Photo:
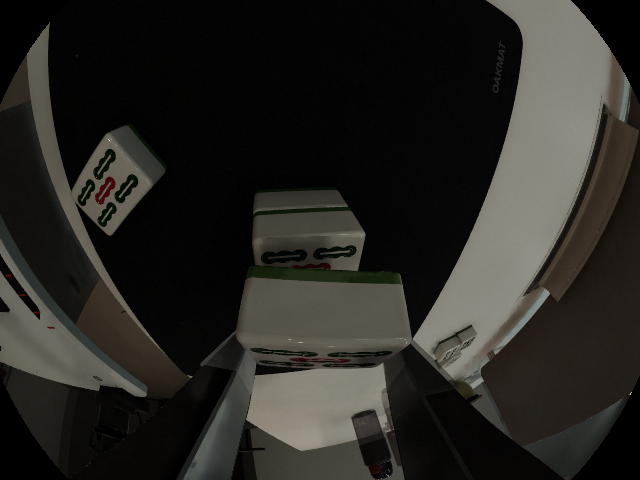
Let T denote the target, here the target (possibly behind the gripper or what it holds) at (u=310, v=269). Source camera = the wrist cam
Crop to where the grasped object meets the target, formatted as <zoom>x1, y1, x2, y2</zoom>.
<zoom>190, 130, 470, 410</zoom>
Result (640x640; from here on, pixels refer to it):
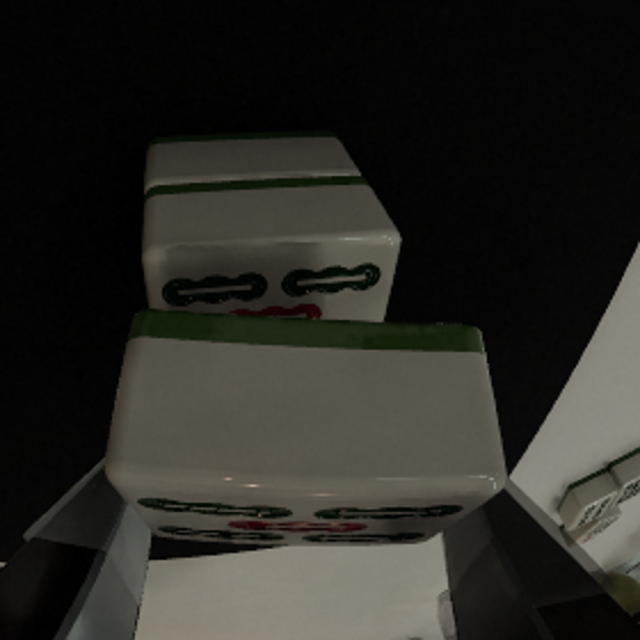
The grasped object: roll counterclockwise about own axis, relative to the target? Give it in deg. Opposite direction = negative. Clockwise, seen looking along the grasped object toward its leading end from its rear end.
2
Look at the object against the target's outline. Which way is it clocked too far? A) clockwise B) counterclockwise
B
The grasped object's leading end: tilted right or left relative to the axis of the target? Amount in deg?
Right, 14 deg
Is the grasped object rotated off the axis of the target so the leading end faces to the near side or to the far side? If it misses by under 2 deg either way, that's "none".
Near side
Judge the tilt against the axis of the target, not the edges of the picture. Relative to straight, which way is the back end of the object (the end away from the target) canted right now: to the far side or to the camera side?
Far side
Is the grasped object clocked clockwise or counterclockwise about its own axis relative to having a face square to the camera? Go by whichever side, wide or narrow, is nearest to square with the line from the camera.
Clockwise
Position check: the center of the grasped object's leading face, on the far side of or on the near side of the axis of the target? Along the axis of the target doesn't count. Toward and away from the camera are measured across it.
Near side
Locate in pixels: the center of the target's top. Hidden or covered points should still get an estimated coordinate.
(276, 318)
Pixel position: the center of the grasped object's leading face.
(301, 378)
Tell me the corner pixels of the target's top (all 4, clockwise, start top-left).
(144, 249), (408, 236), (374, 366), (160, 386)
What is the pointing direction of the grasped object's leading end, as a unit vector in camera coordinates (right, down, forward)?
[0.01, -0.76, 0.65]
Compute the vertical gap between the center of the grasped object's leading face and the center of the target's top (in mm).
19.7 mm
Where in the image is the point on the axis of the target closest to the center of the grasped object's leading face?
(299, 405)
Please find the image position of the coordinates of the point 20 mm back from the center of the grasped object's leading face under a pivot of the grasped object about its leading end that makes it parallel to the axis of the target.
(335, 499)
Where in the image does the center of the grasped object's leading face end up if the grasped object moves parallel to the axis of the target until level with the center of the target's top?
(276, 290)
